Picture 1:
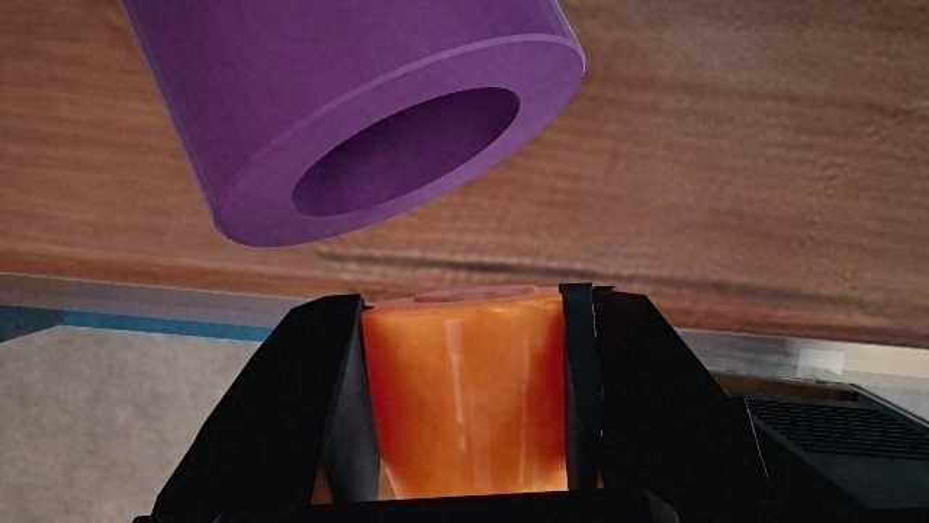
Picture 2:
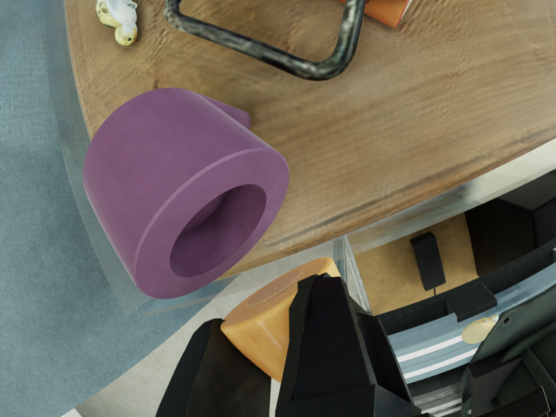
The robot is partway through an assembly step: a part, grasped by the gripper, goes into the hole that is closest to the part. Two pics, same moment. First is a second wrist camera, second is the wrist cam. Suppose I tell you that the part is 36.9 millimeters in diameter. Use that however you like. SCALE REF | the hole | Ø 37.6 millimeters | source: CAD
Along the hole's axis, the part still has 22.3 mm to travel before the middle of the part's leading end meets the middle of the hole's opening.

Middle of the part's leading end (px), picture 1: [468, 290]
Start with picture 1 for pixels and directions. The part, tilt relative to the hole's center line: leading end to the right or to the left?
Right
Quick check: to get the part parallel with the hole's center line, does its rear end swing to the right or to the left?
Right
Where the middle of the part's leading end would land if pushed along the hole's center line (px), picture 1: [405, 158]
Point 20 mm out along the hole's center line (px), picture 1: [464, 274]
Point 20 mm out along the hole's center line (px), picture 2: [266, 280]
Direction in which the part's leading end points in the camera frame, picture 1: [-0.08, -1.00, -0.01]
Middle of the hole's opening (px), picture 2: [221, 234]
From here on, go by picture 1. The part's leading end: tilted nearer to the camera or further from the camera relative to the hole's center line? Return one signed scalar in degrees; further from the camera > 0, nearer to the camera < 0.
-11
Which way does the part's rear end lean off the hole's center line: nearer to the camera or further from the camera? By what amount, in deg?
Further, 11°
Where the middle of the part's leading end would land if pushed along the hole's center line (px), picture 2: [221, 235]
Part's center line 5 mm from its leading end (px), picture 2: [281, 301]
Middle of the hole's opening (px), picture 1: [408, 156]
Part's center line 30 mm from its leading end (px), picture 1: [485, 493]
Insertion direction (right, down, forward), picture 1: [-0.43, -0.89, 0.17]
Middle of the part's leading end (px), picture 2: [272, 287]
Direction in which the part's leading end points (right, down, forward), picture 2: [-0.53, -0.85, 0.06]
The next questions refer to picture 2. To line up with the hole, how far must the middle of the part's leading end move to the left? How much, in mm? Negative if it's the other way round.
0
